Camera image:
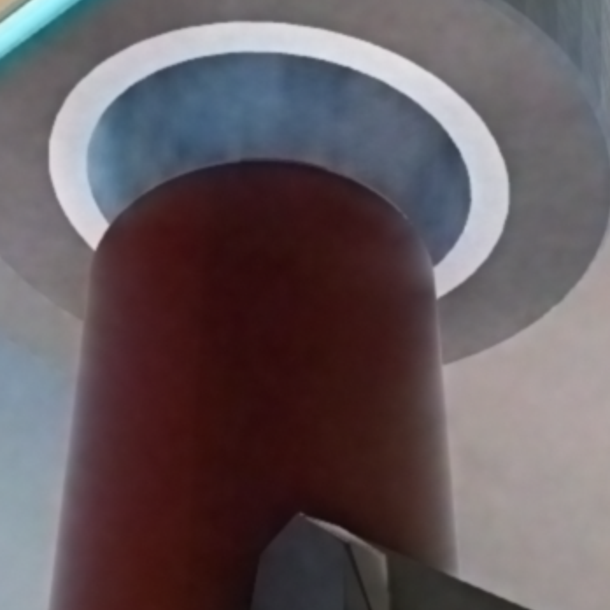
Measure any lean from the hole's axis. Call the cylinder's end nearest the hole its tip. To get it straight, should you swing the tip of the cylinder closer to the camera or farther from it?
closer

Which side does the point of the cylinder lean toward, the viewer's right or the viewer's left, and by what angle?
The viewer's left, 5.1°

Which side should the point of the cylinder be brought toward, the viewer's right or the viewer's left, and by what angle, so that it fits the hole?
The viewer's right, 5.1°

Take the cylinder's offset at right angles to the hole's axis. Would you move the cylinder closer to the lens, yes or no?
Yes
